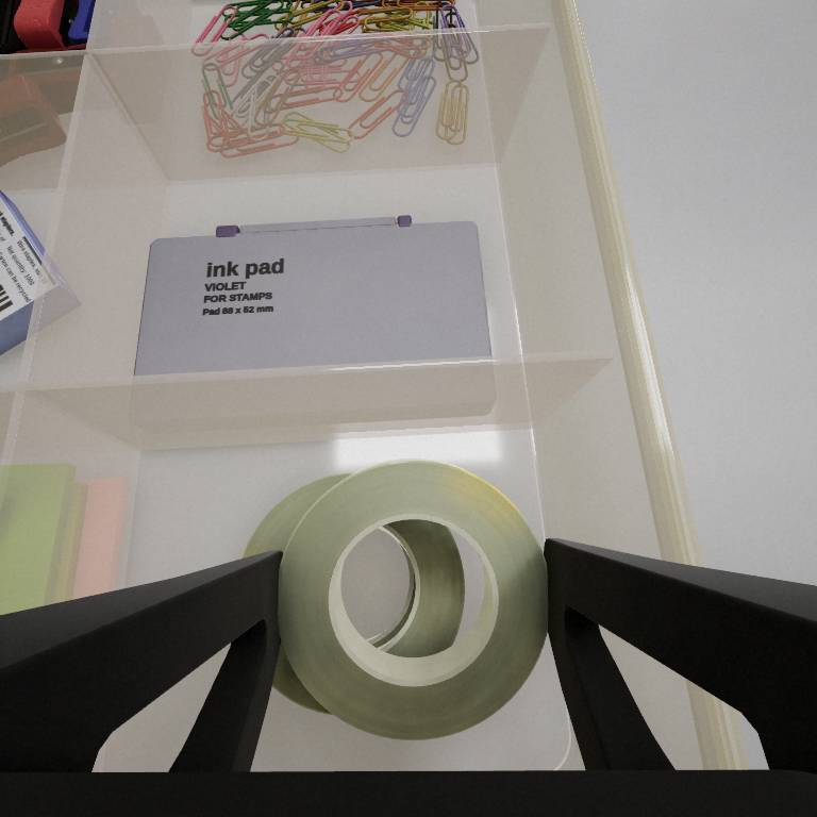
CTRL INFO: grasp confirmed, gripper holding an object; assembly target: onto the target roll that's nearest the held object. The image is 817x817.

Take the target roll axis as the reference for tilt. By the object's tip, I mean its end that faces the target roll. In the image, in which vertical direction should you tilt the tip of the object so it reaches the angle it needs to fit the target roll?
Down
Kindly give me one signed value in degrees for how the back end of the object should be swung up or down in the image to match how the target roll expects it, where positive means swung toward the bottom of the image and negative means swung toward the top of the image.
-16°
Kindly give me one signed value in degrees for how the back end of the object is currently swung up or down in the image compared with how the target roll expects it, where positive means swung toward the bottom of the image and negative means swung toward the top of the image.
+16°
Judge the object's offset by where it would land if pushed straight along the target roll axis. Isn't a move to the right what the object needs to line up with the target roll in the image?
No
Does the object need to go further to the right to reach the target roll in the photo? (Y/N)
N
